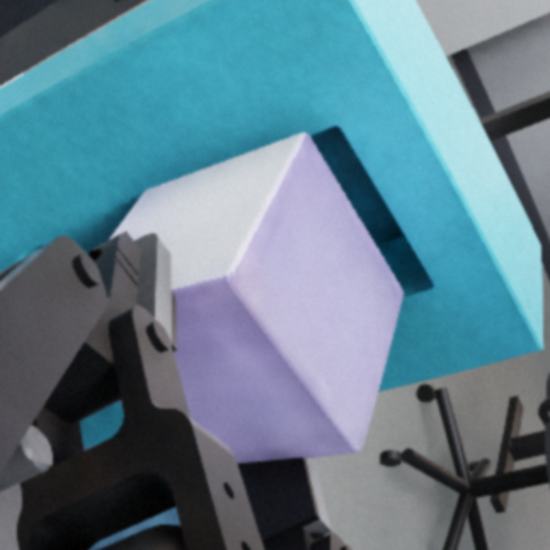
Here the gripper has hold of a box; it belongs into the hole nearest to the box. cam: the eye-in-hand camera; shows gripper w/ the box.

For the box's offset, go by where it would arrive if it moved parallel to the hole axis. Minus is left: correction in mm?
7 mm
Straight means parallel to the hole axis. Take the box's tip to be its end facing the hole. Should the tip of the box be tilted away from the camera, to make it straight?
Yes
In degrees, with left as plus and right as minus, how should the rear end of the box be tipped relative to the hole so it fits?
-3°
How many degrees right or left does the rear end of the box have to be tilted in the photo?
3° right.
